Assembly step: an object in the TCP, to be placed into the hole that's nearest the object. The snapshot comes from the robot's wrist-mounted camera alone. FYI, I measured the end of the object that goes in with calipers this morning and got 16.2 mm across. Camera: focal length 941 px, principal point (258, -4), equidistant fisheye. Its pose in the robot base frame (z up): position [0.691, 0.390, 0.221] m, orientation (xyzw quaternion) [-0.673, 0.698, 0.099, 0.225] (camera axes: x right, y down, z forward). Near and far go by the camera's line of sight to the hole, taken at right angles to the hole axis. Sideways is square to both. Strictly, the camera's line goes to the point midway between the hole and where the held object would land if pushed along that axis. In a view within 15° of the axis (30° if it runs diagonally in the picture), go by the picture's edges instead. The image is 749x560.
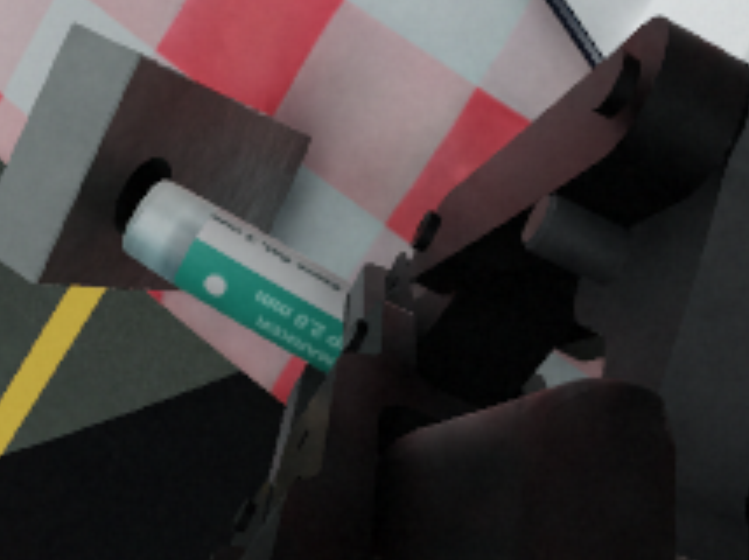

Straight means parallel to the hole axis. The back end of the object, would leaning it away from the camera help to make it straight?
No
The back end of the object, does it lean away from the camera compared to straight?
Yes
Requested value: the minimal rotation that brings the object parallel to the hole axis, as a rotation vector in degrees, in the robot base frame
[-15, 6, 7]
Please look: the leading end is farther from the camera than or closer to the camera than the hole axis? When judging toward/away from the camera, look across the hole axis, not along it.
Closer
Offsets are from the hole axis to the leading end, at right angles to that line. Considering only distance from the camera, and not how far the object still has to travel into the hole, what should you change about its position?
Move it farther from the camera
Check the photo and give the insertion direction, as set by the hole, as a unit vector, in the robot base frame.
[0.39, 0.92, 0.00]
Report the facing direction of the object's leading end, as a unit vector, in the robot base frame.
[0.49, 0.83, 0.28]
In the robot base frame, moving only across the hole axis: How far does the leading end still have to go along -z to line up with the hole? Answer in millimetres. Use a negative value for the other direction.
8.1
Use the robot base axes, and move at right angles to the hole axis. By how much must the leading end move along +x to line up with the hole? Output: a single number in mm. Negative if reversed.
0.3
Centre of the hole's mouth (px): (143, 197)
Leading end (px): (141, 212)
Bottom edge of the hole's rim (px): (122, 235)
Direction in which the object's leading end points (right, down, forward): [-0.86, -0.46, 0.21]
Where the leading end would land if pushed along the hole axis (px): (118, 199)
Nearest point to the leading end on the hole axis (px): (166, 209)
